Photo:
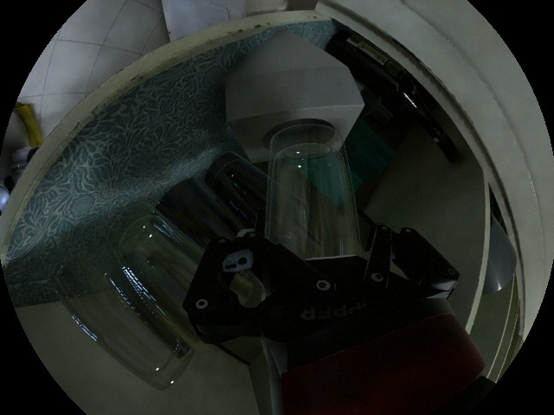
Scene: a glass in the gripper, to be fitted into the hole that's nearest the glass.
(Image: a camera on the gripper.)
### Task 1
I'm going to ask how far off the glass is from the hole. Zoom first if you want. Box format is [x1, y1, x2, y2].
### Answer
[170, 40, 430, 300]
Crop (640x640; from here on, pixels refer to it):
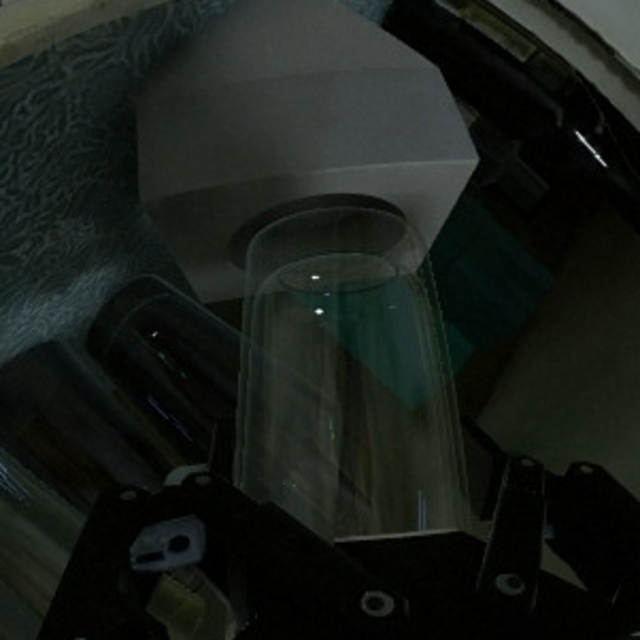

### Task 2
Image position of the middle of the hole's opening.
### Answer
(317, 242)

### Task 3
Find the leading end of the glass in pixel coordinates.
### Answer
(335, 243)

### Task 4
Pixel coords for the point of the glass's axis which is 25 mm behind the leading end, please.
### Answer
(340, 309)

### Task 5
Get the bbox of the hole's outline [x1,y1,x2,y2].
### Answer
[227, 193, 407, 278]

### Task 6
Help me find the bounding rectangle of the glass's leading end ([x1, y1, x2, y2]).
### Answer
[251, 203, 419, 272]

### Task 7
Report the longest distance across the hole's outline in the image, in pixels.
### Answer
183

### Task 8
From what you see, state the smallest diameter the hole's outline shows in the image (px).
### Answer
80

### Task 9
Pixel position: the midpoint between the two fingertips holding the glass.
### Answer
(339, 430)

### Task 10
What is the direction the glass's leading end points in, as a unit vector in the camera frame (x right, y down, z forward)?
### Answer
[-0.04, -1.00, 0.07]

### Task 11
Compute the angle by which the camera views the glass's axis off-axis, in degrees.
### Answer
66

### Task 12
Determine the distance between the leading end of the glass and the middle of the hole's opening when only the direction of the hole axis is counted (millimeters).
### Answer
4

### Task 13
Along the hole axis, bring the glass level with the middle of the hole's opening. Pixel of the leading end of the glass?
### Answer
(333, 232)

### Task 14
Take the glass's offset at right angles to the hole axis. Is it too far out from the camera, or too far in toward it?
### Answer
Too far in toward the camera, 5 mm.

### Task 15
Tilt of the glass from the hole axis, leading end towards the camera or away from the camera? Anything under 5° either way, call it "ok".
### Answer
ok

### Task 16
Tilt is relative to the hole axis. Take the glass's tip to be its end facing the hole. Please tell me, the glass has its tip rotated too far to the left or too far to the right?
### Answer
Too far to the right.

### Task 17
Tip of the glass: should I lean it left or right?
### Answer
Left.
